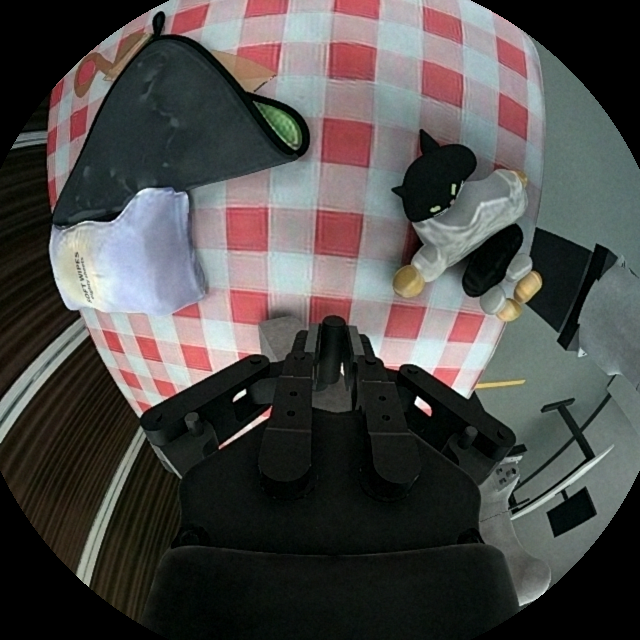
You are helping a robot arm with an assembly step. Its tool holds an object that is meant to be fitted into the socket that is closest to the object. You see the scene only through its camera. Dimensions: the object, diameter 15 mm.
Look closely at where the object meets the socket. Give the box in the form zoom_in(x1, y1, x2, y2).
zoom_in(260, 310, 390, 440)
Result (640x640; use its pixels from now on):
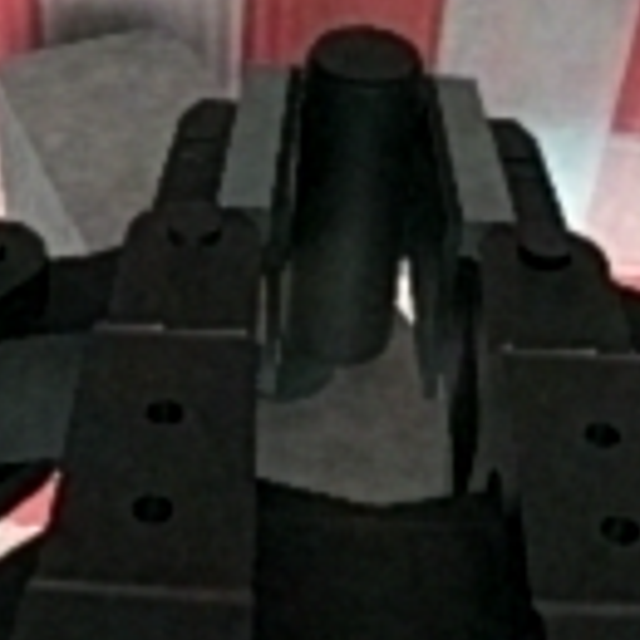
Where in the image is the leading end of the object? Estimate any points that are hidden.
(338, 328)
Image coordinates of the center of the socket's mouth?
(280, 361)
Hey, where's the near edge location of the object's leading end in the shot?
(336, 367)
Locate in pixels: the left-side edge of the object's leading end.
(281, 323)
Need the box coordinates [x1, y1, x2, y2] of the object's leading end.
[281, 291, 394, 367]
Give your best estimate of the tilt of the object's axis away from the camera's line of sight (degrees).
47°
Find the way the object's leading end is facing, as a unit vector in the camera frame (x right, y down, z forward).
[-0.05, 0.86, 0.50]
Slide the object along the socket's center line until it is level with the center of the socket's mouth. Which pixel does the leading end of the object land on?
(332, 384)
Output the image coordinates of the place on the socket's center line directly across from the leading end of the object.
(283, 304)
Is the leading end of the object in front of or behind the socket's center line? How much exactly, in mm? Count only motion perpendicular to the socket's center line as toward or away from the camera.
In front, 4 mm
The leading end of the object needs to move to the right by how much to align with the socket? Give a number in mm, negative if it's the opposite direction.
-8
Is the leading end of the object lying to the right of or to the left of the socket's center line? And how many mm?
Right, 8 mm
